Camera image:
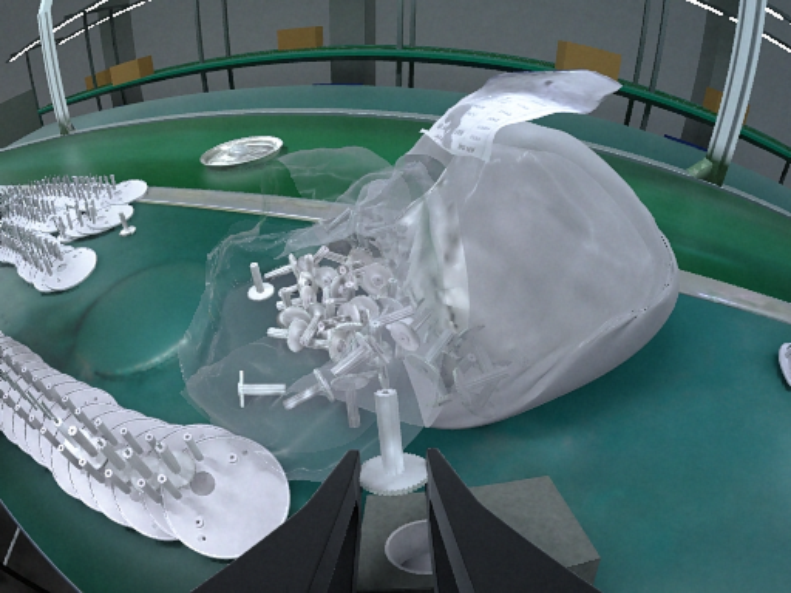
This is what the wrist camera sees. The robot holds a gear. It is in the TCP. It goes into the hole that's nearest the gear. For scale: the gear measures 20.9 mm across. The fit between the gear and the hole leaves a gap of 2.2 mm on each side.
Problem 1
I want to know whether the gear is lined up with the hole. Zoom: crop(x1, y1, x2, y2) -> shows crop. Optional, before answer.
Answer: crop(260, 263, 590, 593)
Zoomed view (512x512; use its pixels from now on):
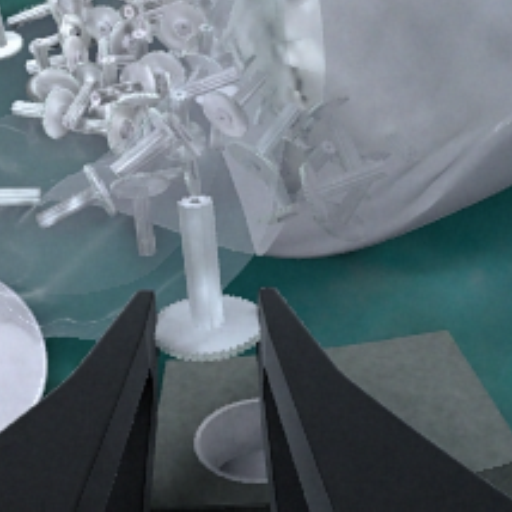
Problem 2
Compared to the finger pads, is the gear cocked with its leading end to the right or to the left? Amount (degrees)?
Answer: Right, 4°
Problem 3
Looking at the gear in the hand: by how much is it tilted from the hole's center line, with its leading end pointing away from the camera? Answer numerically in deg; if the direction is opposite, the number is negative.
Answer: 1
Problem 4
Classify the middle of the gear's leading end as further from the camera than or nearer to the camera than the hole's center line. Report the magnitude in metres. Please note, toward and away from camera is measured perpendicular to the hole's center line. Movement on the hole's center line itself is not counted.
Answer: Nearer, 0.0004 m
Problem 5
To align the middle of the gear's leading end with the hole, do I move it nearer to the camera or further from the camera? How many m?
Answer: Further, 0.0004 m
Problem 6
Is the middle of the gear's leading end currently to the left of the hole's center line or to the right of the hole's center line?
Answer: Left
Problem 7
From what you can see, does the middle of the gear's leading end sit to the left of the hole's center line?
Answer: Yes
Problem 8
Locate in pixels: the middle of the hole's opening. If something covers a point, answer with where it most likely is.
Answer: (260, 437)
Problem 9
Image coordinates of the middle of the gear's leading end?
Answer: (208, 334)
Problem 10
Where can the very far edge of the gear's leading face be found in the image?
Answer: (208, 306)
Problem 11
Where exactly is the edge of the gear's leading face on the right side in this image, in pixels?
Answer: (265, 329)
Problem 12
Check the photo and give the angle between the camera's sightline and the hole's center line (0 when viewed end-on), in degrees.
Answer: 47°
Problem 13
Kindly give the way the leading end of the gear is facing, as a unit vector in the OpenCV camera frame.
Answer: [0.08, 0.99, 0.11]
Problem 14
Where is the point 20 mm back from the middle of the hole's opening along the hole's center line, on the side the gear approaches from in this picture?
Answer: (255, 364)
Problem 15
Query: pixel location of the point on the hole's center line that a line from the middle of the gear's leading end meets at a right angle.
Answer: (252, 329)
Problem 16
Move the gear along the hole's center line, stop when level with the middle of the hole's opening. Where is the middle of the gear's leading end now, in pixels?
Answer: (221, 442)
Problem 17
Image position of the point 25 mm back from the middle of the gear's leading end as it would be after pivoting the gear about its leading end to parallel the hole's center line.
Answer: (196, 213)
